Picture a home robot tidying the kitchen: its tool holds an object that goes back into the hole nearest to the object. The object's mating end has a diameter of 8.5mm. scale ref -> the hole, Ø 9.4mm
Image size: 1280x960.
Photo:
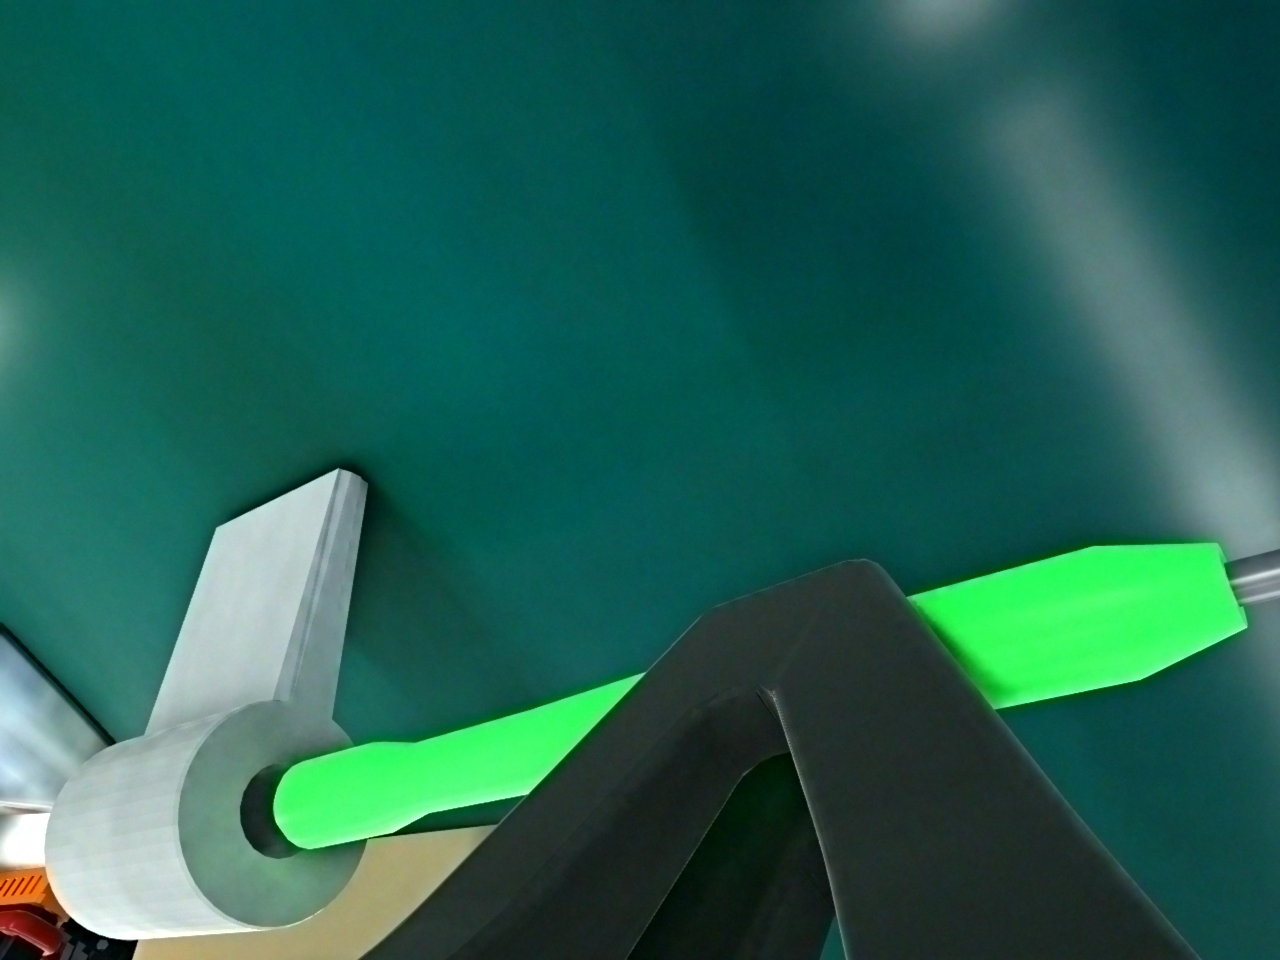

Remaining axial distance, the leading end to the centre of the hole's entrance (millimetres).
1.5 mm
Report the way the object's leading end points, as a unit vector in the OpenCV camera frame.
[-0.80, 0.31, 0.51]
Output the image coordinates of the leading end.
[294, 807]
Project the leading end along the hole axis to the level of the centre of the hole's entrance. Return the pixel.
[286, 809]
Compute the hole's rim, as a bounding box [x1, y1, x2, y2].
[239, 762, 321, 859]
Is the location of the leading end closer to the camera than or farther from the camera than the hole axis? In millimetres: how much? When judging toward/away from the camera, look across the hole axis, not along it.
farther, 0.5 mm
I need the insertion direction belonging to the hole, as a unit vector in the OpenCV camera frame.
[-0.77, 0.29, 0.57]
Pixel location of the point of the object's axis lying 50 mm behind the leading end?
[704, 711]
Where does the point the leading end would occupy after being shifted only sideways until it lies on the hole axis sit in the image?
[290, 808]
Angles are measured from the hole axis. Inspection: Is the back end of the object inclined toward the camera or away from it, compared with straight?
The back end is inclined 4° away from the camera.
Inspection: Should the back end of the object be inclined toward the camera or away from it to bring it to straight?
The back end should be inclined 4° toward the camera.
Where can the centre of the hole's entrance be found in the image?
[282, 809]
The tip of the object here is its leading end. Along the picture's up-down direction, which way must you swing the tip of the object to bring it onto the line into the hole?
Upward
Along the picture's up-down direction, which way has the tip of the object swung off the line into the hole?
Downward
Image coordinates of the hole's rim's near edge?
[239, 817]
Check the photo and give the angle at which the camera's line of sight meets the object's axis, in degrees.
38°
